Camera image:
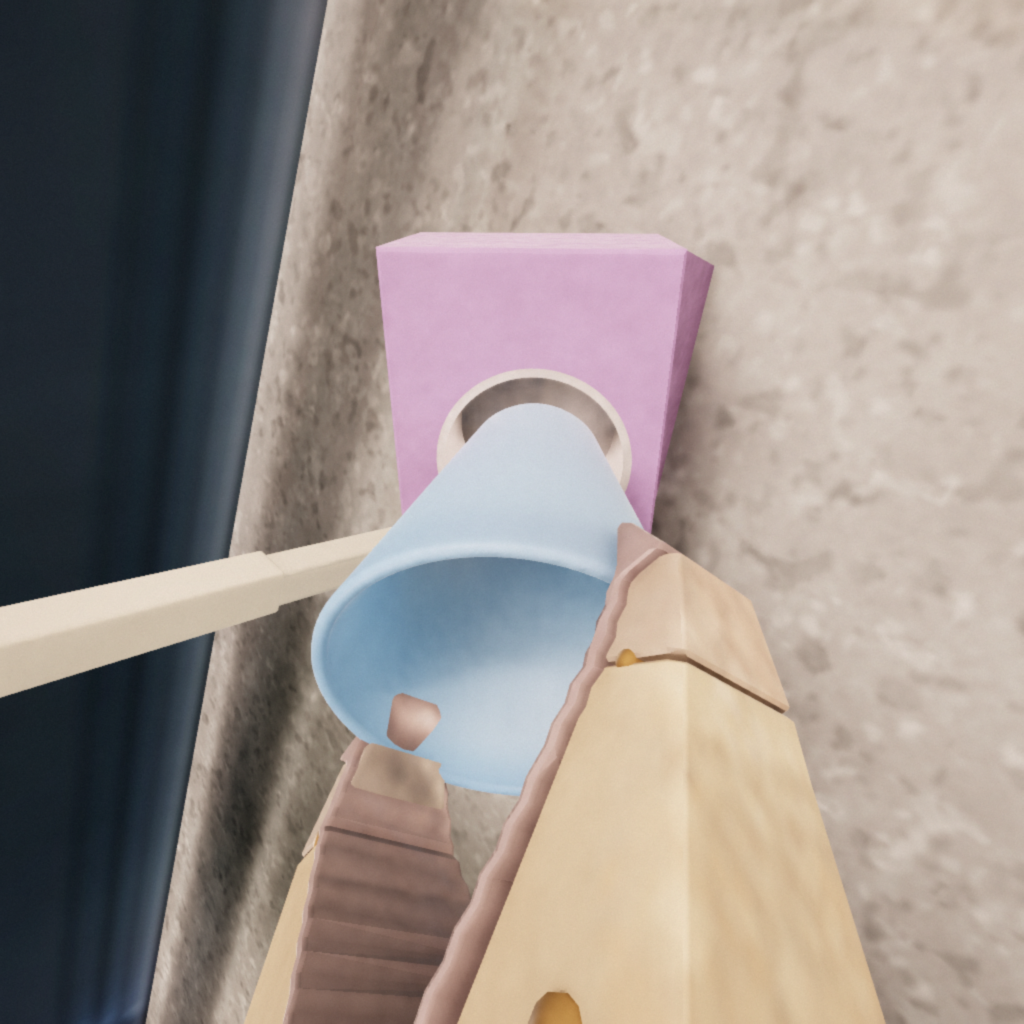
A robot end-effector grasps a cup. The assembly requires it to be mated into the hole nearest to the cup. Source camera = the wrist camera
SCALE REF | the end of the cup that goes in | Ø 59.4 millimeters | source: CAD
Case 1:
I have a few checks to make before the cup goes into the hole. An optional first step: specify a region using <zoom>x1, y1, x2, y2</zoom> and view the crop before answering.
<zoom>280, 220, 870, 810</zoom>
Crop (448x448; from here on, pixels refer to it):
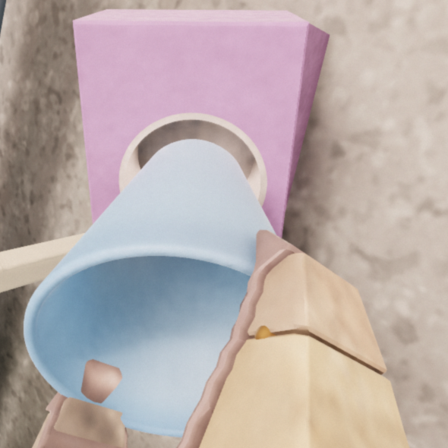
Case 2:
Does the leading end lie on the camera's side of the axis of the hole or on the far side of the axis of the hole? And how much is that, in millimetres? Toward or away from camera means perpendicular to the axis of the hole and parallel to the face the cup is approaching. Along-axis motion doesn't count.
Camera's side, 5.1 mm
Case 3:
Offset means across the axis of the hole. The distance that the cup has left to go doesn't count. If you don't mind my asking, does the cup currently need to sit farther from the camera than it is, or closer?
farther
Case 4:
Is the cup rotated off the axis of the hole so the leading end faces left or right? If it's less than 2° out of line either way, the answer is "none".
none
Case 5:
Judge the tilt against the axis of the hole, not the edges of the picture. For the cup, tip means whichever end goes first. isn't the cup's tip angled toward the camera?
yes
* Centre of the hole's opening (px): (192, 186)
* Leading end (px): (194, 180)
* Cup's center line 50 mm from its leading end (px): (184, 258)
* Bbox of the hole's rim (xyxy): [125, 119, 260, 244]
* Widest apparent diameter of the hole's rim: 135 px
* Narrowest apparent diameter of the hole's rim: 124 px
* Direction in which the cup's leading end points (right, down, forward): [0.10, -0.61, 0.78]
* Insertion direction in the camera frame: [0.08, -0.48, 0.88]
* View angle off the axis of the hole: 24.1°
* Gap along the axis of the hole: 5.1 mm
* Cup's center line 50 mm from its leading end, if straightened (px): (187, 239)
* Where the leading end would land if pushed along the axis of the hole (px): (194, 176)
